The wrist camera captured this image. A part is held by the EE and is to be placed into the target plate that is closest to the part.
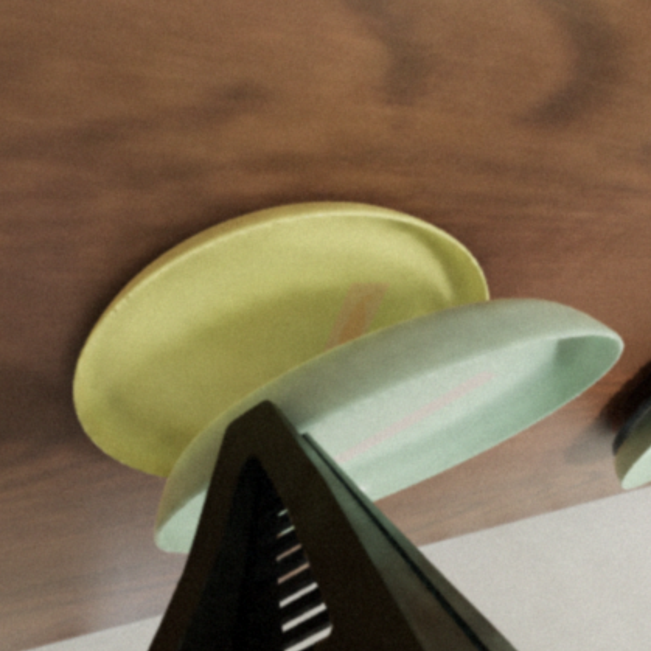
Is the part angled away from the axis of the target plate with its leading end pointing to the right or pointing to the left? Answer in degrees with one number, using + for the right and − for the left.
-1.3

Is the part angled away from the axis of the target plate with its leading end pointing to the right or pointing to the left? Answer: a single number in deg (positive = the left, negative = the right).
+1.3

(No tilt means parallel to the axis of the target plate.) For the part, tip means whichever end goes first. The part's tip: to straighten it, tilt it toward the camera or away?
Away, by 11.4°.

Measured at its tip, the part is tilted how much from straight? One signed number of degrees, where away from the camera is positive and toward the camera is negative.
-11.4°

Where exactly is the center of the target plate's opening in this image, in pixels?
(302, 381)

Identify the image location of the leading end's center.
(375, 410)

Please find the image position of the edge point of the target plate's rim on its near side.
(235, 237)

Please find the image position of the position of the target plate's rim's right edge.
(485, 311)

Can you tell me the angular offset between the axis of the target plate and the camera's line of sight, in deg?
57.2

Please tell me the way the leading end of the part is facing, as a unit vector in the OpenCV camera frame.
[-0.36, -0.82, 0.45]

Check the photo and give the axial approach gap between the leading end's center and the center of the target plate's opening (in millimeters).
29

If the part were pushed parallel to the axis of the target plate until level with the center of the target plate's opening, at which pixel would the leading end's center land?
(353, 357)
